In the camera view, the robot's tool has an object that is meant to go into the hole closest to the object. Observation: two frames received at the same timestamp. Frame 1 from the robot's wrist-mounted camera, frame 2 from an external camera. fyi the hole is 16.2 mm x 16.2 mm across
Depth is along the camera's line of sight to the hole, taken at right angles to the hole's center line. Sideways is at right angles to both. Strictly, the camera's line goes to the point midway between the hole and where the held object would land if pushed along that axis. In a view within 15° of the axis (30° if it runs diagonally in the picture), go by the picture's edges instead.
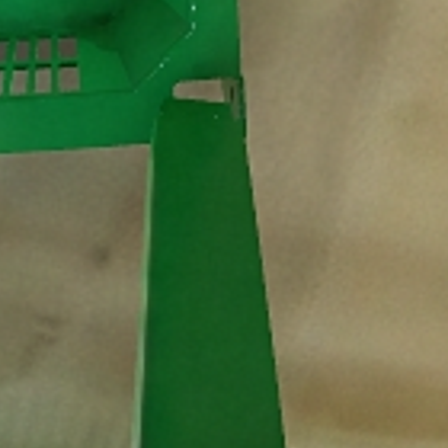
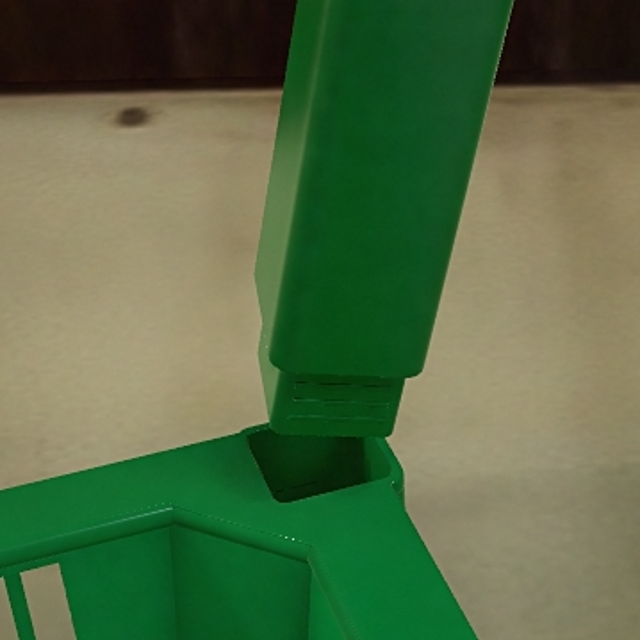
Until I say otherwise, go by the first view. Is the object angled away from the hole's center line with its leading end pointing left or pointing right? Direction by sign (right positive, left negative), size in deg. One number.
11
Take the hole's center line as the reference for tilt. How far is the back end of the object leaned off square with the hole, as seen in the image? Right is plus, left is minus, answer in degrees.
-11°
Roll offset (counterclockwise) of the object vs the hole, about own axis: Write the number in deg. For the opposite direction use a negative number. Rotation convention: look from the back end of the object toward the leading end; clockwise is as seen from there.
-10
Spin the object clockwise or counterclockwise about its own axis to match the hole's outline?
Counterclockwise
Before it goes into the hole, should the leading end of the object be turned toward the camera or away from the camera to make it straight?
away
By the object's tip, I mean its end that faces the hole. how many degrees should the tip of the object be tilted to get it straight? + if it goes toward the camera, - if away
-8°
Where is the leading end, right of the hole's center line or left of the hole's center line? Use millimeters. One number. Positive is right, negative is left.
-5
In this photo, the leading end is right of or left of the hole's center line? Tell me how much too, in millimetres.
5 mm left
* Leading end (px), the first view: (192, 129)
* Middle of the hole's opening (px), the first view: (207, 111)
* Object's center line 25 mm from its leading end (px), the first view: (194, 184)
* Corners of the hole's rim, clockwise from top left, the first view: (172, 82), (238, 77), (241, 140), (176, 146)
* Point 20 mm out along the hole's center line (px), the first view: (220, 134)
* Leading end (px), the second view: (324, 396)
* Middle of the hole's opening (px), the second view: (318, 454)
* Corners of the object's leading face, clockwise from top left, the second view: (257, 354), (375, 360), (394, 439), (270, 435)
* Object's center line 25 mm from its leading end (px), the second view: (357, 232)
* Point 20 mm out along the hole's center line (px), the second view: (306, 328)
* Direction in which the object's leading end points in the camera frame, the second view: [-0.20, 0.72, 0.66]
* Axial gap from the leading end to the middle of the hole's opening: 13 mm
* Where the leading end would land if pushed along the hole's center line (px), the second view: (331, 477)
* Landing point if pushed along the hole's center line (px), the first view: (185, 114)
